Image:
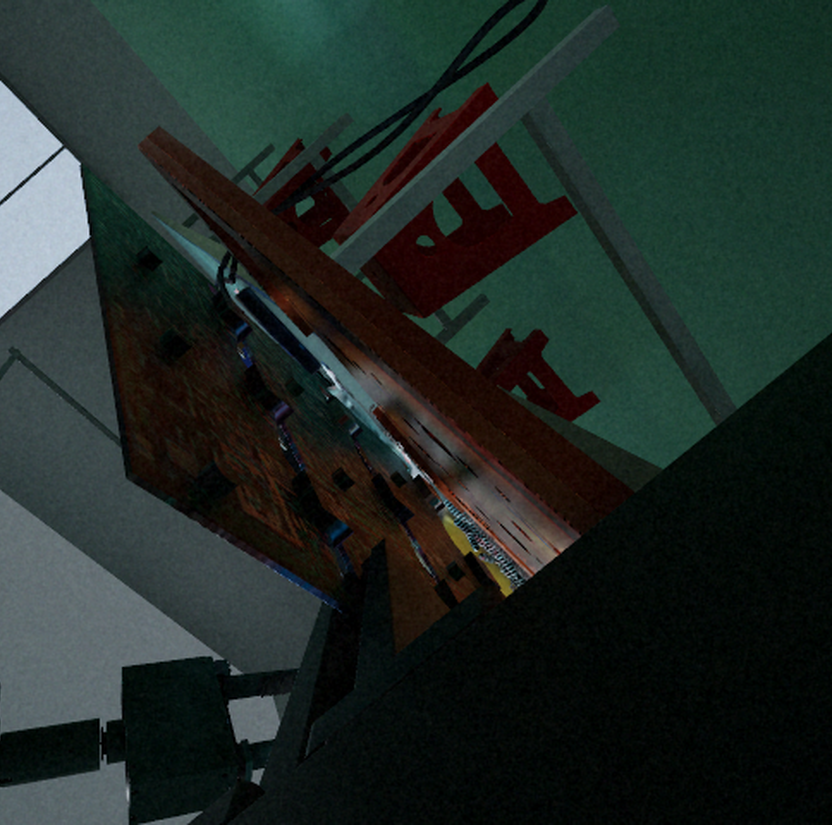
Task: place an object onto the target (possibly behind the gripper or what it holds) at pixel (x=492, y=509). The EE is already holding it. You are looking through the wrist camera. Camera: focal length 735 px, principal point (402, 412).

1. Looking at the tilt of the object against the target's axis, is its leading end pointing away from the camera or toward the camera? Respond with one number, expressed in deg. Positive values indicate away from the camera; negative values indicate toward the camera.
-8
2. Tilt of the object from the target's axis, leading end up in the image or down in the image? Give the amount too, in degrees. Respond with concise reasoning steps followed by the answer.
Leading end at (375, 482)
10 mm back along its center line: (350, 504)
If it were straight, that would be at (351, 506)
The difference has a component of 2.0 px up in the image
At about 3.35 px/mm, that's 2.0 / 3.35 = 0.6 mm
Its rear end leans asin(0.6 / 10) = 3° that way, so its leading end points down in the image
Final answer: Down, 3°
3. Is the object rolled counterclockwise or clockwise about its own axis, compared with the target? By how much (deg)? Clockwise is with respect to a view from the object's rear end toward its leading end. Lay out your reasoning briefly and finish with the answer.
Across its leading end, its midline runs from (164, 303) to (503, 591)
Matched to the target, that would run from (175, 328) to (487, 568)
So it's rolled about 8° counterclockwise
Final answer: Counterclockwise, 8°
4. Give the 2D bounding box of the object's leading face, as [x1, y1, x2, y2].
[152, 253, 575, 701]
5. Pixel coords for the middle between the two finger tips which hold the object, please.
(393, 603)
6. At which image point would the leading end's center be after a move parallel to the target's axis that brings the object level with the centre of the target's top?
(421, 439)
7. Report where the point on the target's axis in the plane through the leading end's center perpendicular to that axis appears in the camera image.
(444, 556)
